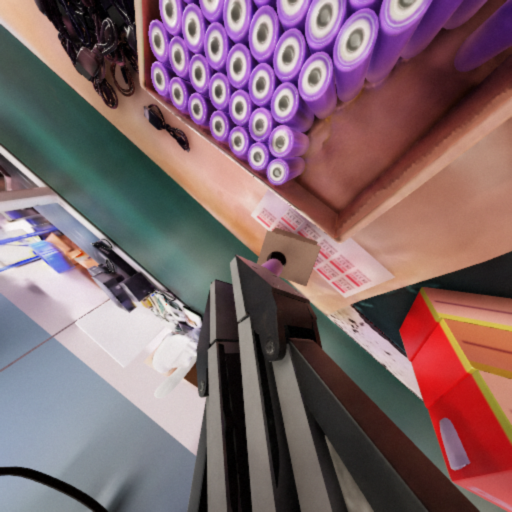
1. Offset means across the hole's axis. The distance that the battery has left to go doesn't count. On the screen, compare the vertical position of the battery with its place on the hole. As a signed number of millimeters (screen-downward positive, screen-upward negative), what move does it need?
-4 mm
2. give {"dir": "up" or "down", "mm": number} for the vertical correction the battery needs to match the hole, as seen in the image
{"dir": "up", "mm": 4}
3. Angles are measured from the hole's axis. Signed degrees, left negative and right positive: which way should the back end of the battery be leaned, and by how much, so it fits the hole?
+9°
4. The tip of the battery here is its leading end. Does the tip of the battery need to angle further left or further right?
Further left
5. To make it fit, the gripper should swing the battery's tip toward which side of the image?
Left
